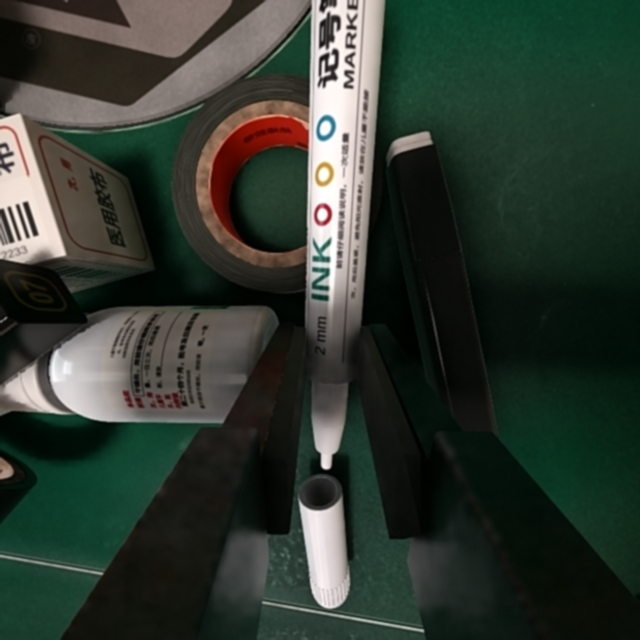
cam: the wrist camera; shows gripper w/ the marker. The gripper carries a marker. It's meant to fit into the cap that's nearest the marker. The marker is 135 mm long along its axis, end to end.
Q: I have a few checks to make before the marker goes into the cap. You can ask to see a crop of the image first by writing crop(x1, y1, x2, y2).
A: crop(210, 370, 410, 570)
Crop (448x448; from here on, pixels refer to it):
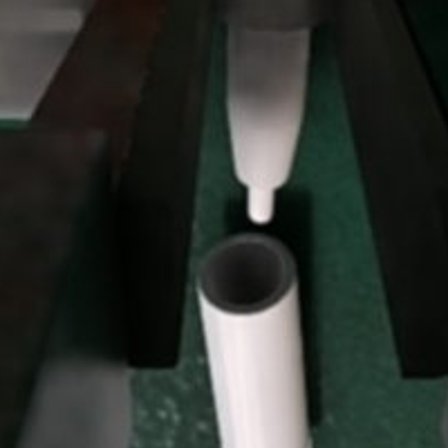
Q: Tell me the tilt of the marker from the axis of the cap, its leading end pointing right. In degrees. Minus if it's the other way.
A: -7.2
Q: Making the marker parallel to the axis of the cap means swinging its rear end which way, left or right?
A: Left
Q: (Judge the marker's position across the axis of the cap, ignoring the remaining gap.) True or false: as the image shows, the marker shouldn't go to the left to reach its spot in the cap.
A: False
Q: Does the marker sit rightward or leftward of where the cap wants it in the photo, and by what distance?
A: Rightward, 2.7 mm
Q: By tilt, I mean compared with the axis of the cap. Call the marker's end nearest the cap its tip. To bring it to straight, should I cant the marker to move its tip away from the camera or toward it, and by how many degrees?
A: Tip toward the camera, 2.2°
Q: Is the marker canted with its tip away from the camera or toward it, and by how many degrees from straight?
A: Tip away from the camera, 2.2°
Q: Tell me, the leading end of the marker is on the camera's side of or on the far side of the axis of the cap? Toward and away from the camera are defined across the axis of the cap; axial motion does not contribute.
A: Camera's side
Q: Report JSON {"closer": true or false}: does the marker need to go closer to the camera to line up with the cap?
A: {"closer": false}
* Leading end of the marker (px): [260, 220]
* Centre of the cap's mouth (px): [246, 270]
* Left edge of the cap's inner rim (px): [208, 275]
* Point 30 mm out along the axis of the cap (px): [225, 90]
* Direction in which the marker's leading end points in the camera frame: [-0.03, 0.97, 0.25]
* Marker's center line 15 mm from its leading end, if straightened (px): [250, 124]
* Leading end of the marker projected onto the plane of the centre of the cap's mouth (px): [267, 291]
